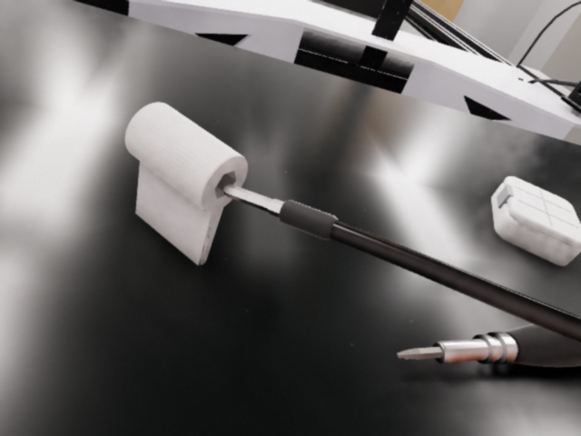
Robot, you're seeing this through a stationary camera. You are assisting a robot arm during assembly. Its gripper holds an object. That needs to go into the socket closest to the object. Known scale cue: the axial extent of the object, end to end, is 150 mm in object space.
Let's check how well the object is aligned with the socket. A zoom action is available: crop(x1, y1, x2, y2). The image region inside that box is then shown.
crop(180, 140, 330, 290)
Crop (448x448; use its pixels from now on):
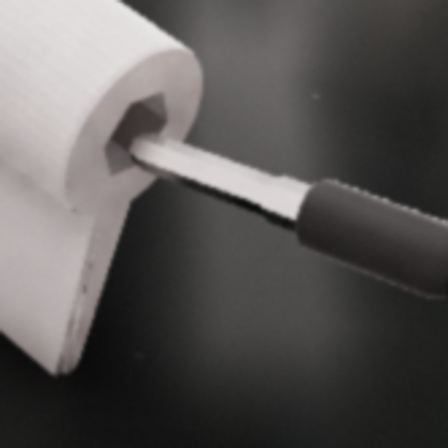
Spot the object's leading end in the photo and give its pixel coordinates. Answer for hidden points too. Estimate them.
(137, 147)
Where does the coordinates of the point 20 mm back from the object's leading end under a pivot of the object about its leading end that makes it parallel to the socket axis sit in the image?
(287, 257)
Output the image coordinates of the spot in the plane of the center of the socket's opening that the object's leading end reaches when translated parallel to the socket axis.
(120, 135)
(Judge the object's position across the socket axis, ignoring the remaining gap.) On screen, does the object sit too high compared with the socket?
No
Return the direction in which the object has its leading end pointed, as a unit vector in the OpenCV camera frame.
[-0.87, -0.33, 0.36]
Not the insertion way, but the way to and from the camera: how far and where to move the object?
2.6 mm farther from the camera
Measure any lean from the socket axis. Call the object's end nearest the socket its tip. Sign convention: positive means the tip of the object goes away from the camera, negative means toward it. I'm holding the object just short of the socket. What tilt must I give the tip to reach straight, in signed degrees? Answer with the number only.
-4
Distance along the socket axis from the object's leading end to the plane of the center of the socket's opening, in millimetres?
2.3 mm
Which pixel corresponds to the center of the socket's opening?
(136, 134)
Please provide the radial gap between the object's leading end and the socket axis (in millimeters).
2.8 mm
